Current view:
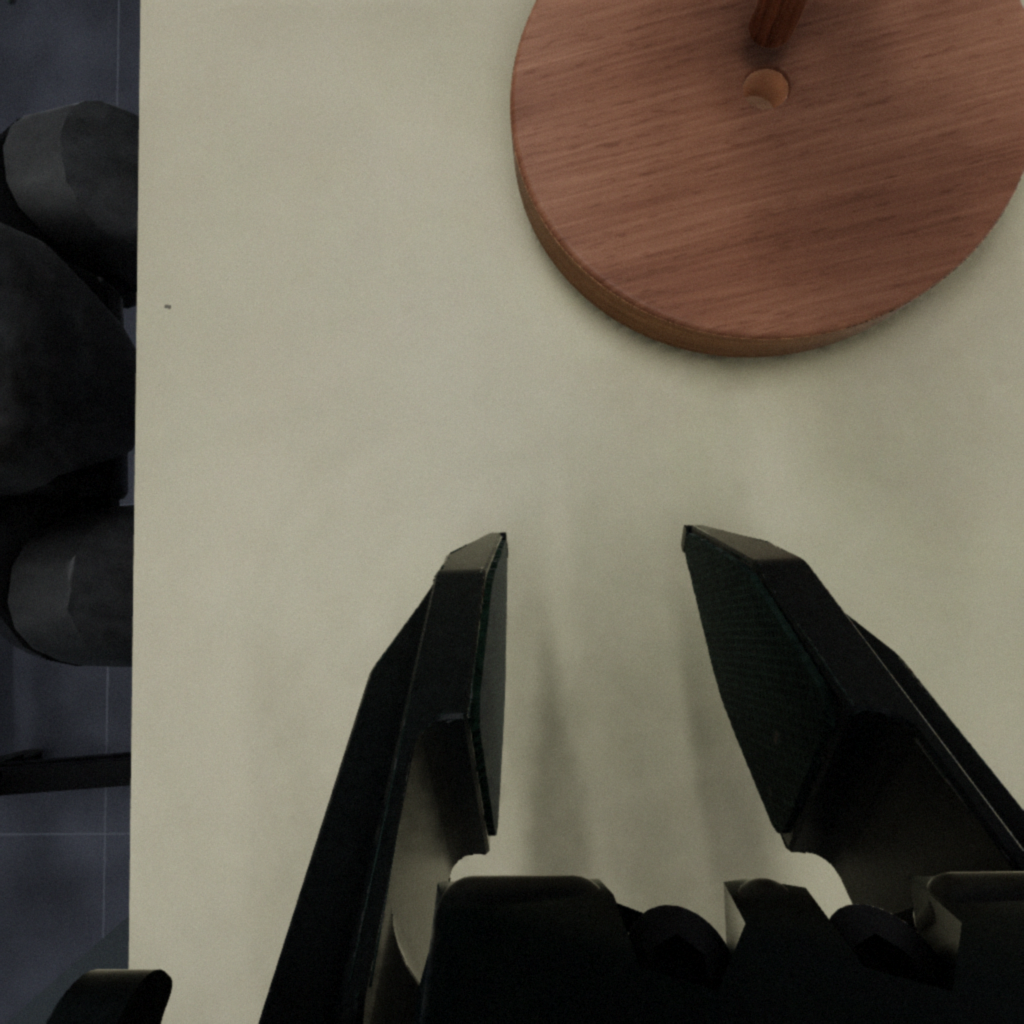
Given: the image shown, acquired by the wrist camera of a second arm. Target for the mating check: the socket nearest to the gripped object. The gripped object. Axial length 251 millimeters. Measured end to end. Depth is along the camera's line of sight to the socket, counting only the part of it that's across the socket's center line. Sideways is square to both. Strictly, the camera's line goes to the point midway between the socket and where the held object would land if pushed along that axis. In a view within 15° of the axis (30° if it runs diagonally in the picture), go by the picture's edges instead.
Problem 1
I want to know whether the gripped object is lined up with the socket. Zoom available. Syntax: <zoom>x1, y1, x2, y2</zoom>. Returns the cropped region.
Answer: <zoom>670, 0, 830, 160</zoom>
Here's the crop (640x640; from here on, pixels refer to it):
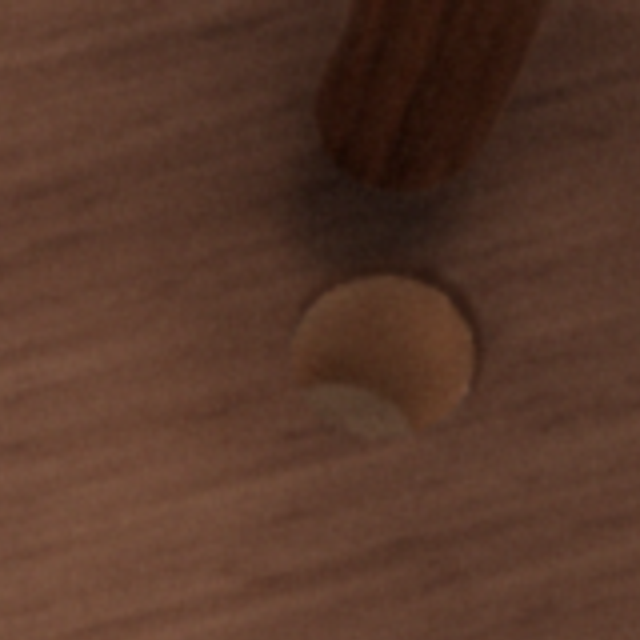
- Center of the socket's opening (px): (387, 346)
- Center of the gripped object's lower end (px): (402, 117)
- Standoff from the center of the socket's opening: 0.0083 m
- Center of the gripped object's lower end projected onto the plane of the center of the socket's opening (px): (353, 233)

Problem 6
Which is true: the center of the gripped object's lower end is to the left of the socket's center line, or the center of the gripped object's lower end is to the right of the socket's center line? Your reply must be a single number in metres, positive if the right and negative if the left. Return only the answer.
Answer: -0.0054

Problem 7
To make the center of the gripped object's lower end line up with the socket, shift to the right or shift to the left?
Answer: Right

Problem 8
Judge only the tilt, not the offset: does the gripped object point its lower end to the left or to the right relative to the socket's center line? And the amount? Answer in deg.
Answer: Right, 1°

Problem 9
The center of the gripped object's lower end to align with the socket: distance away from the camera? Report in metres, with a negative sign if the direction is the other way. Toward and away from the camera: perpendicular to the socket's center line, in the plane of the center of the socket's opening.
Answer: -0.0071

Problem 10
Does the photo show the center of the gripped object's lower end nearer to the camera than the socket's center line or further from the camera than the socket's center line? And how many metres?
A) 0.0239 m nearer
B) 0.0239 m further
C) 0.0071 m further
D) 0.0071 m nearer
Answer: C

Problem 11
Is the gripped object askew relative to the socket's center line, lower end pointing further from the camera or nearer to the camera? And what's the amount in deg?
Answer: Nearer, 1°
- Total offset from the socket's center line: 0.0089 m
